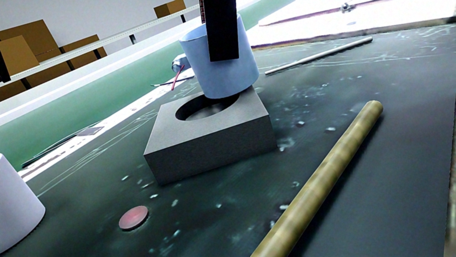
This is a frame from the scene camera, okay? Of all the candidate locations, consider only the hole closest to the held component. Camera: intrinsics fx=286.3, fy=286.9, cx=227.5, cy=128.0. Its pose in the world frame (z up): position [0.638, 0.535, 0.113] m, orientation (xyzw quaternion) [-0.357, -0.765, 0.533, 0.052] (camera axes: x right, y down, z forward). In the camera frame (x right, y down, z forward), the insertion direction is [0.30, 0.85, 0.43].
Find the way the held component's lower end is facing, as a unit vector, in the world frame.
[-0.10, -0.02, -0.99]
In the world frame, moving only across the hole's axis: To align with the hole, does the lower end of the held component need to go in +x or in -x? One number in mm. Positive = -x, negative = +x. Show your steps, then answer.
Move right ≈ -27.3 mm, along [-0.85, 0.52, 0.00]
Move away from the camera ≈ -21.8 mm, along [-0.52, -0.85, 0.00]
x: -27.3 × -0.85 + -21.8 × -0.52 = 34.5 mm
Answer: -34.5
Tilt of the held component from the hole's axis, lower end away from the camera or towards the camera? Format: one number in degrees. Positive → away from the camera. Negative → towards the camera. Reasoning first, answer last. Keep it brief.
If it were straight, the held component would be seen about 73° from end-on
It's seen about 69° from end-on
Its upper end leans 73 - 69 = 4° towards the camera, so its lower end points away from the camera
Answer: 4
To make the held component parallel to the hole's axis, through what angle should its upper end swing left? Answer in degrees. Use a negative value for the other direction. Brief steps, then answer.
Lower end at (231, 83)
20 mm back along its center line: (223, 64)
If it were straight, that would be at (225, 63)
The difference has a component of 1.5 px left
At about 1.09 px/mm, that's 1.5 / 1.09 = 1.4 mm
Its upper end leans asin(1.4 / 20) = 4° that way, so its lower end points right
Answer: -4
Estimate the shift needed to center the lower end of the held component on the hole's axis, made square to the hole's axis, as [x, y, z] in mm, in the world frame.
[34.6, 4.4, 0.0]
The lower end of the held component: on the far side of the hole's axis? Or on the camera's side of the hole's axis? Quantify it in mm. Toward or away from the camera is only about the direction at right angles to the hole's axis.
Unclear from this view: probably between 17.0 mm to the far side and 29.0 mm to the far side. I'd look again from closer, or from another side.
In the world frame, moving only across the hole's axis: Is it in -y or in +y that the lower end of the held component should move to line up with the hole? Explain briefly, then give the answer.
Move right ≈ -27.3 mm, along [-0.85, 0.52, 0.00]
Move away from the camera ≈ -21.8 mm, along [-0.52, -0.85, 0.00]
y: -27.3 × 0.52 + -21.8 × -0.85 = 4.3 mm
Answer: +y
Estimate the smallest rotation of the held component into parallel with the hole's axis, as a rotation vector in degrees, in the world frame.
[1, -6, 0]
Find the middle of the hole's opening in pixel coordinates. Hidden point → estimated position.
(207, 103)
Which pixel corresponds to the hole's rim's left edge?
(175, 114)
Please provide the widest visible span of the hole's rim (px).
68 px
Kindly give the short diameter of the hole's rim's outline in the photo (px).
23 px
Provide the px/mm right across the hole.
1.1
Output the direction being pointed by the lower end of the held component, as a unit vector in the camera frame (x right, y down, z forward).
[0.36, 0.80, 0.49]
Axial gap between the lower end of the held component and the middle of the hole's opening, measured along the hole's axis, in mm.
3.8 mm
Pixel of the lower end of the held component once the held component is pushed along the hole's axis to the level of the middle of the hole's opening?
(232, 86)
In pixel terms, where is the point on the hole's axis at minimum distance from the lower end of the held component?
(205, 99)
